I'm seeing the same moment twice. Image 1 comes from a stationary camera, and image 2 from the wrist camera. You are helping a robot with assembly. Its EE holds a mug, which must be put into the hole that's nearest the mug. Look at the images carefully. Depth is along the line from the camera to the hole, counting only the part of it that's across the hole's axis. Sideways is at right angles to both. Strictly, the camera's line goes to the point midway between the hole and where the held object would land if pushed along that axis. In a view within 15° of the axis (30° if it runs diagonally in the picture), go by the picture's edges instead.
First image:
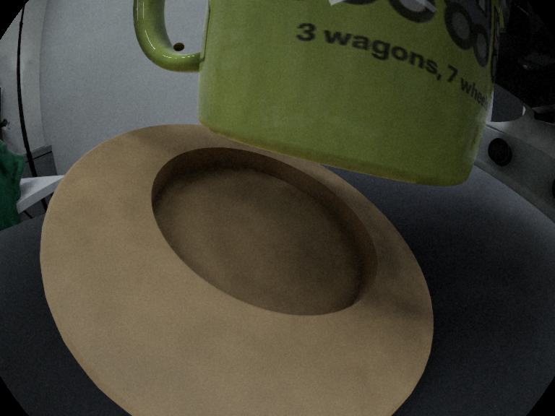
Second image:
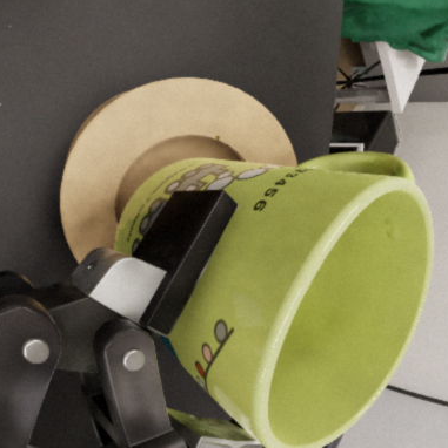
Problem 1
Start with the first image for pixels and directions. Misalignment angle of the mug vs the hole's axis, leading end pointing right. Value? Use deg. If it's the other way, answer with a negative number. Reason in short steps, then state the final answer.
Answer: Leading end at x=336, y=130
30 mm back along its center line: x=351, y=40
If it were straight, that would be at x=377, y=50
The difference has a component of 27.9 px left
At about 3.32 px/mm, that's 27.9 / 3.32 = 8.4 mm
Its rear end leans asin(8.4 / 30) = 16° that way, so its leading end points right
So: 16

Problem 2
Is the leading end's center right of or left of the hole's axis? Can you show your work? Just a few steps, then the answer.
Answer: Leading end at x=336, y=130, hole at x=277, y=203
Gap along the axis ≈ 31.8 mm
Pushed straight in, it lands at x=294, y=207
Its miss has a component of 16.3 px right
Scale that way ≈ 2.75 px/mm
Offset = 16.3 / 2.75 = 5.9 mm
So: Right

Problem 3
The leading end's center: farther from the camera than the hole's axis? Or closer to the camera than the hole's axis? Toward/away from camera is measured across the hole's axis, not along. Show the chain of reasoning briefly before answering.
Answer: The first image: leading end at x=336, y=130, hole at x=277, y=203
The second image: leading end at x=198, y=245, hole at x=190, y=210
Let g be the gap along the axis, d the offset away from the first image's camera, and s the offset to the right in the first image
s ≈ 5.9 mm
In the first image it looks 29.2 mm out along the axis: 0.87 g + 0.49 d - 0.02 s = 29.2
In the second image it looks 15.9 mm out along the axis: 0.42 g + 0.9 d - 0.11 s = 15.9
Solving: g = 31.7 mm, d = 3.6 mm
So: Farther

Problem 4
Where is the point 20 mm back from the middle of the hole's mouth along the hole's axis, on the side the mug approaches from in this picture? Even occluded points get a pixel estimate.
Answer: x=302, y=155

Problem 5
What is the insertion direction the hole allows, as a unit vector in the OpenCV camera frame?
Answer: [-0.39, 0.77, 0.51]

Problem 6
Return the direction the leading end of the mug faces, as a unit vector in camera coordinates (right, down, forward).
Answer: [-0.12, 0.86, 0.50]

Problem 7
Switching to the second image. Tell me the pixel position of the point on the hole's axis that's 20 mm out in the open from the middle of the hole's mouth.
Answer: x=199, y=224

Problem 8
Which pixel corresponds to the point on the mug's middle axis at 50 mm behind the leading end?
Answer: x=266, y=281

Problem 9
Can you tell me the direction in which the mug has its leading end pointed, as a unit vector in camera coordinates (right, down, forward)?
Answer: [-0.68, -0.08, 0.73]

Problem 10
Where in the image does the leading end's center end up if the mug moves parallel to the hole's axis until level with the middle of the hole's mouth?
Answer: x=183, y=220
